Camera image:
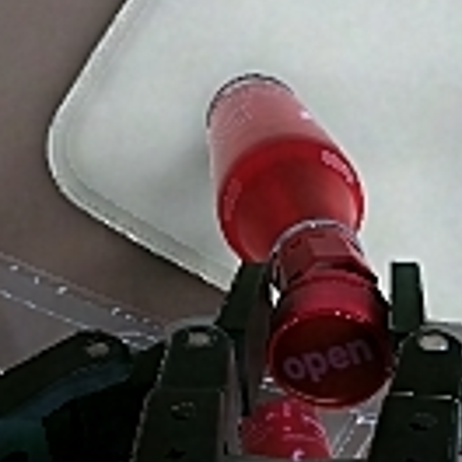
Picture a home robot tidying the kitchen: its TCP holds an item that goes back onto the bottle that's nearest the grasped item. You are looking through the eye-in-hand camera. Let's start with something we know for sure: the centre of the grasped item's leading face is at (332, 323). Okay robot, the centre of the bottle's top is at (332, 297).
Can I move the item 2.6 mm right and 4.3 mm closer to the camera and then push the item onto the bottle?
Not yet. Tilt the item's back end 14.0° right and 6.3° farther from the camera, pivoting on its leading end. Then make that move, and push it straight on.

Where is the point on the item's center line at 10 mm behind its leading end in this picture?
(330, 345)

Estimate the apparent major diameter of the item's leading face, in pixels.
122

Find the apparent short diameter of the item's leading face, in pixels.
103

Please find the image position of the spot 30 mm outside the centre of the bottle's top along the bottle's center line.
(364, 364)

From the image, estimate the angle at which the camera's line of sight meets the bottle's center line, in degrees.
30.7

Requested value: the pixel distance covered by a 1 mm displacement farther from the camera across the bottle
3.5

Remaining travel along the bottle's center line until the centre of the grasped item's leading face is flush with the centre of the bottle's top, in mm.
4.3 mm

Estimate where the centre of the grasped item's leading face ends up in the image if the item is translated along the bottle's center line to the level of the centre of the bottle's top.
(328, 315)
